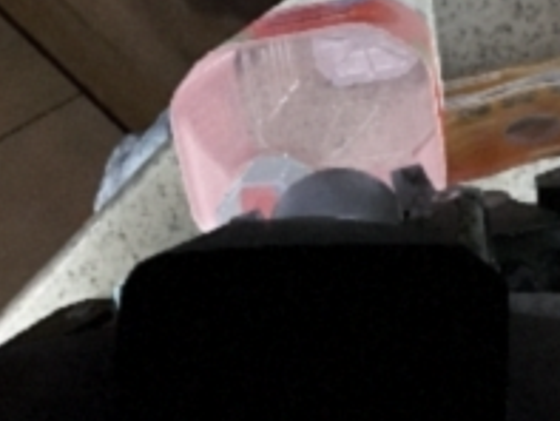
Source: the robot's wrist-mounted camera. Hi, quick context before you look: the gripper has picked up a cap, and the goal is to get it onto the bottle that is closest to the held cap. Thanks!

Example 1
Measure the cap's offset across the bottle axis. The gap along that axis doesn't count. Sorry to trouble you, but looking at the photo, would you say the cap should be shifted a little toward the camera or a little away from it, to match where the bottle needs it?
away
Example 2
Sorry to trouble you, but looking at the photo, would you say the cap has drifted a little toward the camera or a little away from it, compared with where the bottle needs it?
toward
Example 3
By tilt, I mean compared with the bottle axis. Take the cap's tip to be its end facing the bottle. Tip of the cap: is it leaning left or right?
Left.
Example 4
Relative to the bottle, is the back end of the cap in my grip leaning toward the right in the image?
Yes
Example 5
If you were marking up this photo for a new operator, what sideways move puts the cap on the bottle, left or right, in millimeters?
Left, 17.1 mm
